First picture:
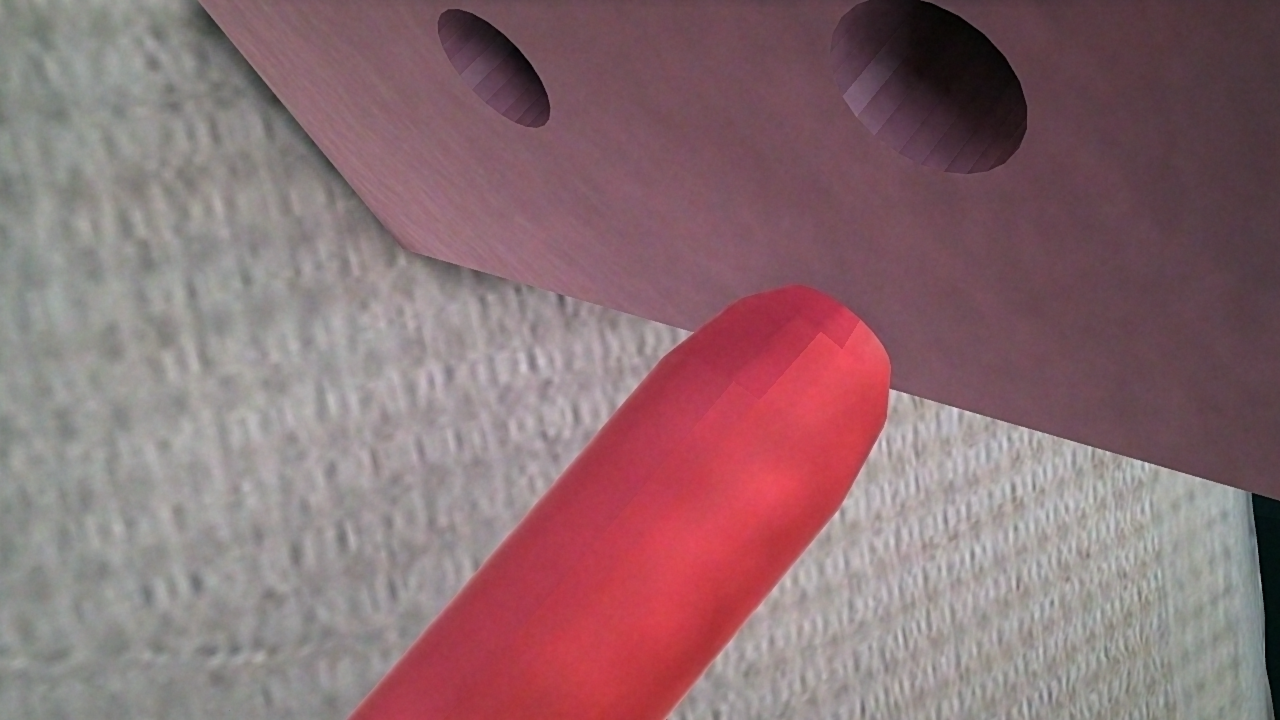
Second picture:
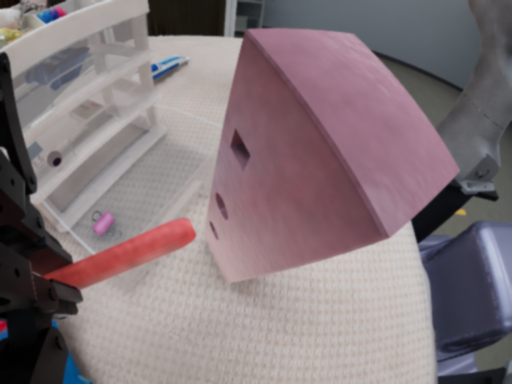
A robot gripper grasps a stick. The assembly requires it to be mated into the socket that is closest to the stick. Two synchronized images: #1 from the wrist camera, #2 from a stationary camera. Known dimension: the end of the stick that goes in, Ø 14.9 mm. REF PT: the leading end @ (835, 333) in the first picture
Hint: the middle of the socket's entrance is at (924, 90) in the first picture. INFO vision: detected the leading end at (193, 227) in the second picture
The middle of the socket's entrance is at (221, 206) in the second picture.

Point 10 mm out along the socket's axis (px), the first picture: (848, 185)
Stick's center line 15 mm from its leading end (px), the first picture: (690, 498)
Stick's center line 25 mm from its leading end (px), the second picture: (147, 246)
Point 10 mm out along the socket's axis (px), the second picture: (204, 213)
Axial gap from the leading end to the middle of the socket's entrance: 18.3 mm
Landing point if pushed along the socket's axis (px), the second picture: (226, 214)
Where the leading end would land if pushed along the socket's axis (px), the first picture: (971, 151)

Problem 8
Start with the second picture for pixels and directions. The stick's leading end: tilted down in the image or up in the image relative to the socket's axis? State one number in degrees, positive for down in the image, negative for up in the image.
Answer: -1.0

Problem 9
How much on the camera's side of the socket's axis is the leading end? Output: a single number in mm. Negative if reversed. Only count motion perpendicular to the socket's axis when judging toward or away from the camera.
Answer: 3.5

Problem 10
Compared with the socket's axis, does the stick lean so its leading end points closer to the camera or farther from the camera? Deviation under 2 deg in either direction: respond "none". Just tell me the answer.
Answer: Closer

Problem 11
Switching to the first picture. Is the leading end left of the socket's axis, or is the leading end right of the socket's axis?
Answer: Right

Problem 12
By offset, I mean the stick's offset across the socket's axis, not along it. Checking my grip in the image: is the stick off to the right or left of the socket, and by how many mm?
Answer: Right, 5.3 mm

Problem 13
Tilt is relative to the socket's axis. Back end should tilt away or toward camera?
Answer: toward

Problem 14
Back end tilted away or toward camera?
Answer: away
